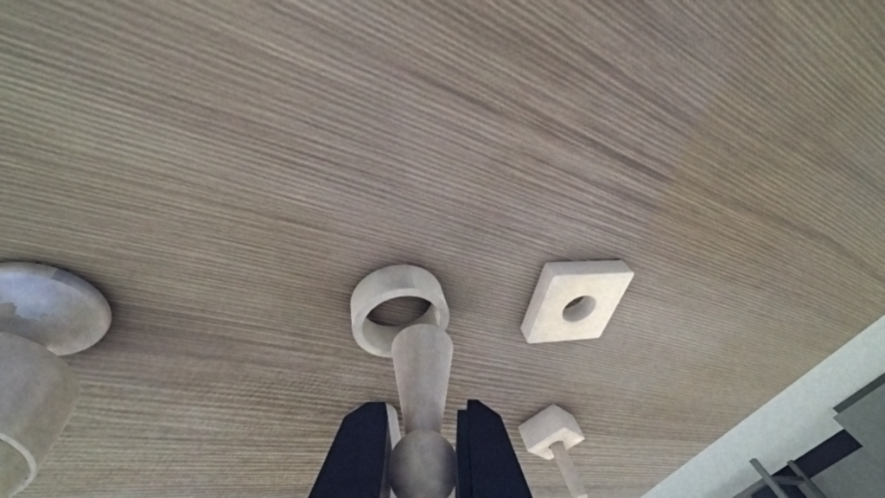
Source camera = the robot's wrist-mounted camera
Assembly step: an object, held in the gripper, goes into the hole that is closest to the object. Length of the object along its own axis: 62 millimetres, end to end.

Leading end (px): (422, 348)
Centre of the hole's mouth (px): (402, 325)
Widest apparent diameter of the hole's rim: 79 px
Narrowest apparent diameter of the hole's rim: 53 px
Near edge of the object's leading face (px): (418, 323)
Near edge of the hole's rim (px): (395, 297)
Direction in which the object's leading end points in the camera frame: [-0.05, -0.43, 0.90]
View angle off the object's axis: 39°
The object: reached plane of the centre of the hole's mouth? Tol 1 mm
No
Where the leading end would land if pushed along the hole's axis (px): (416, 323)
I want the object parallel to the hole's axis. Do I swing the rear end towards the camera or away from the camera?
Away
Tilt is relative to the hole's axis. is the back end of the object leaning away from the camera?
no
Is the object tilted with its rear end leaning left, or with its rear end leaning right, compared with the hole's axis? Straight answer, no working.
Left
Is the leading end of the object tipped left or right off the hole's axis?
Right
